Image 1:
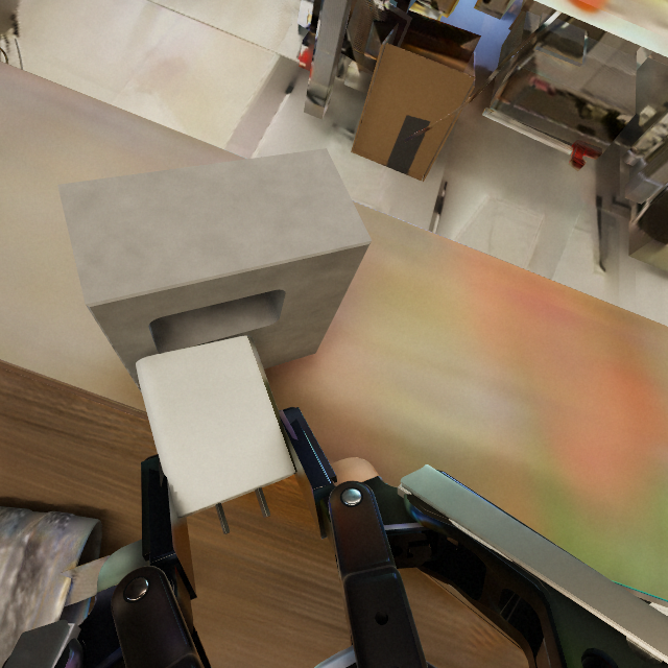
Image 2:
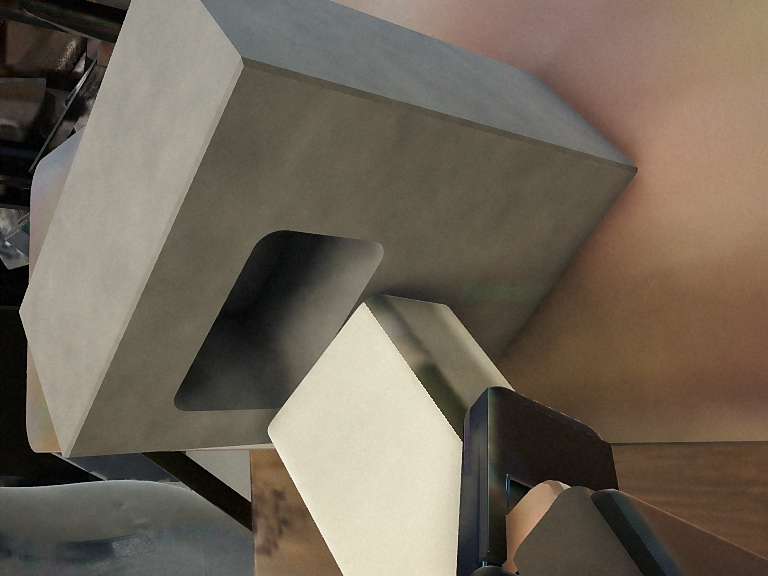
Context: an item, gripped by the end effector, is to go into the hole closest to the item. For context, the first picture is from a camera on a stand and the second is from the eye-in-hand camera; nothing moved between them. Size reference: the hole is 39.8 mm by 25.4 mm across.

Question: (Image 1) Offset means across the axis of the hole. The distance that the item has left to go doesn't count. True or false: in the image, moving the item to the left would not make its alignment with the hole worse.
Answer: False
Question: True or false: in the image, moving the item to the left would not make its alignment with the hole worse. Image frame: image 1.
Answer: False
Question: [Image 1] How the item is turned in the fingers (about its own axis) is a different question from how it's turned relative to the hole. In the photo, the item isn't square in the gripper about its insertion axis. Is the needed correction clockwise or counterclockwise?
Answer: Counterclockwise
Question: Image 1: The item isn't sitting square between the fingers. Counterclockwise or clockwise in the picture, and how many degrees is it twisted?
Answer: Clockwise, 9°
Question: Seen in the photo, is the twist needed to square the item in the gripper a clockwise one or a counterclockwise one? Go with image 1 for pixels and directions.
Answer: It's a counterclockwise twist.
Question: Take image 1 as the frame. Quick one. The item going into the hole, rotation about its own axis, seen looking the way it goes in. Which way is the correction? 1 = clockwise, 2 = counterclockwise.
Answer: 2
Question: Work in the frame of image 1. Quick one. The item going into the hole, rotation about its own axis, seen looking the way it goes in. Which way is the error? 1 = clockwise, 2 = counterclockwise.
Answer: 1
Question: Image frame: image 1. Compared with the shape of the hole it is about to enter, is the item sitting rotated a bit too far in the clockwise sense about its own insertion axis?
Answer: Yes
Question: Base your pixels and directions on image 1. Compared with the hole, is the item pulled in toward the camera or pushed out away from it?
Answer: Pushed out
